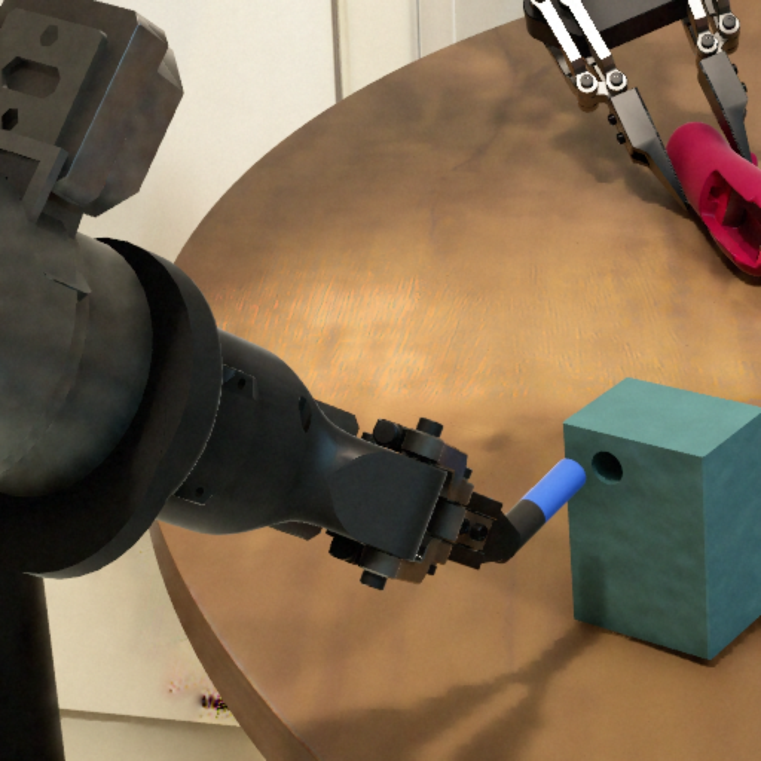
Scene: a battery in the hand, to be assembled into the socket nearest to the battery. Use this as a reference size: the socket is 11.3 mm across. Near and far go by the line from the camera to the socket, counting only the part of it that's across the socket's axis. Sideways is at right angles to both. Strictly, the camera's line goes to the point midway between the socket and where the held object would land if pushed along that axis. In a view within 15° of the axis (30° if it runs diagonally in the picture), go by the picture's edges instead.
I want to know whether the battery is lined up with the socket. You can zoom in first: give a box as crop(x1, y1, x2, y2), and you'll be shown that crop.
crop(490, 400, 640, 550)
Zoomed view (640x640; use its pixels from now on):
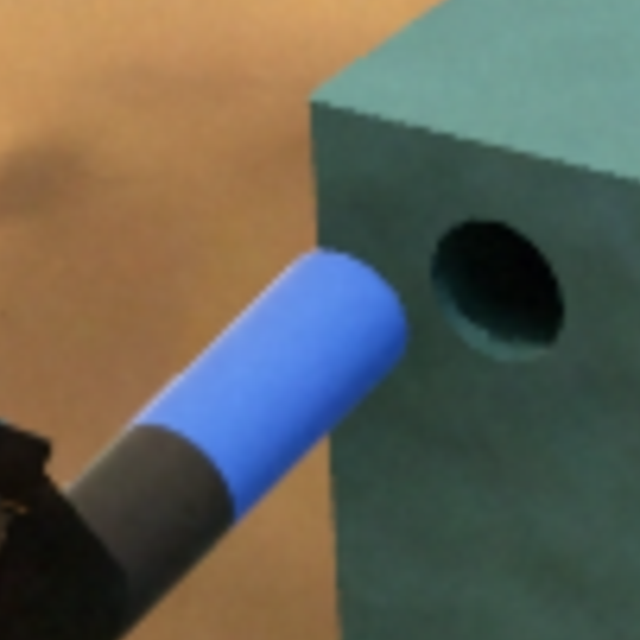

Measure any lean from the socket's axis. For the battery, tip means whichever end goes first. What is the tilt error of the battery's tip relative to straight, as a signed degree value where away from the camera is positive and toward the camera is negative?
-6°

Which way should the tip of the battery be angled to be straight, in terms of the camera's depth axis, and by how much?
Away from the camera, 6°

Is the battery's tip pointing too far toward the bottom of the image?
No

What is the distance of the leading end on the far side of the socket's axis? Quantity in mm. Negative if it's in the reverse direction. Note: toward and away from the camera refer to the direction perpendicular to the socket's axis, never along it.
4.3
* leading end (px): [357, 300]
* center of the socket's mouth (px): [497, 290]
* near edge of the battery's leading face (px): [395, 273]
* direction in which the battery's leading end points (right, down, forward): [0.59, -0.51, 0.62]
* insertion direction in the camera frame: [0.61, -0.37, 0.70]
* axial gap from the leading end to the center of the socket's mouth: 7.9 mm
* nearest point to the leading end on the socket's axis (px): [437, 335]
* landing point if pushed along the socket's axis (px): [417, 257]
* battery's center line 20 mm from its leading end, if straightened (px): [202, 413]
